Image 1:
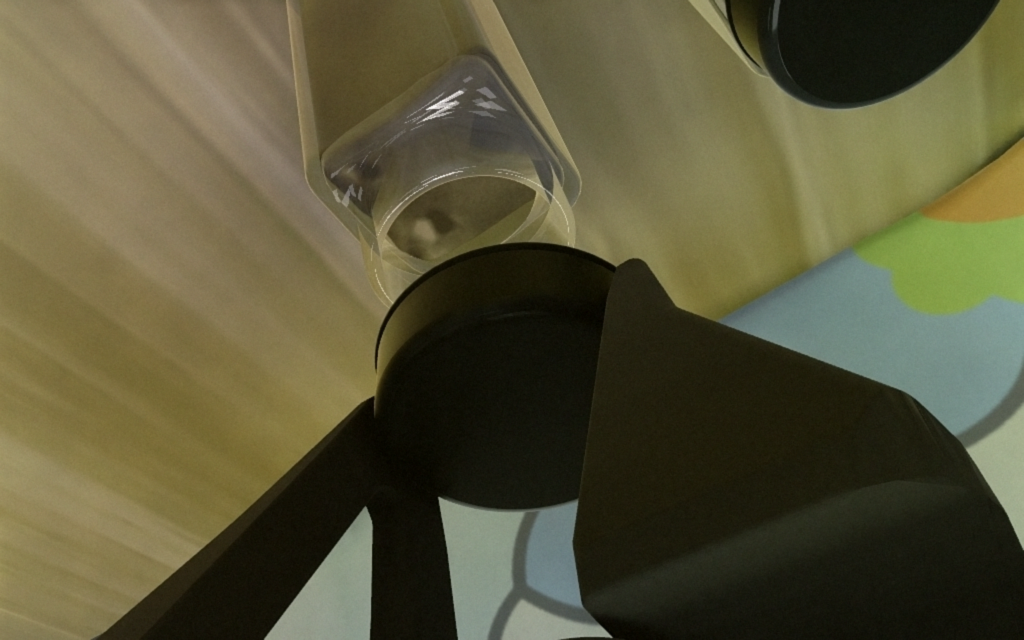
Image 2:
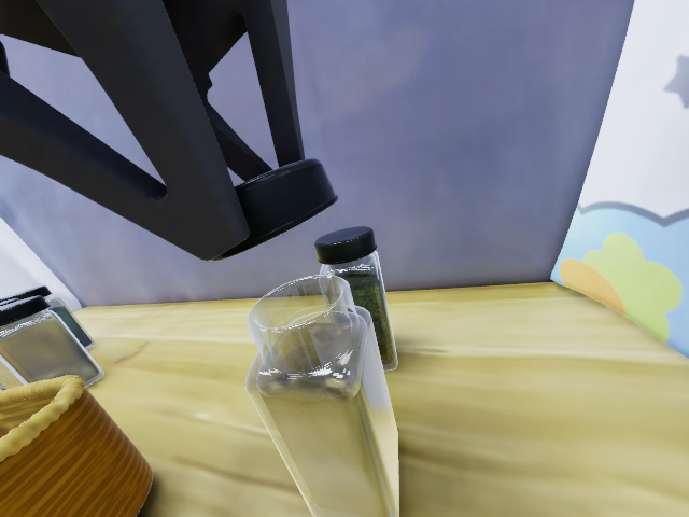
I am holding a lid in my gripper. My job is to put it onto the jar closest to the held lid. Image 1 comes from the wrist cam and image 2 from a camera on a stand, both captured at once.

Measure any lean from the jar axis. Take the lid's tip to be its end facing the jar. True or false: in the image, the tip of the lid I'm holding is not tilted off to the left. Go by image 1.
True

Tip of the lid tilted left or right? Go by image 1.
Right

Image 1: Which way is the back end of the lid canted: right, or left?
It's canted left.

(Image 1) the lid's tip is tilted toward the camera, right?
no

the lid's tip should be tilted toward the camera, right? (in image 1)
yes

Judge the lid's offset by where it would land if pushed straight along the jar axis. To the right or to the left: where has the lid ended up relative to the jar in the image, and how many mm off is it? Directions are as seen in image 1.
To the right, 1.9 mm
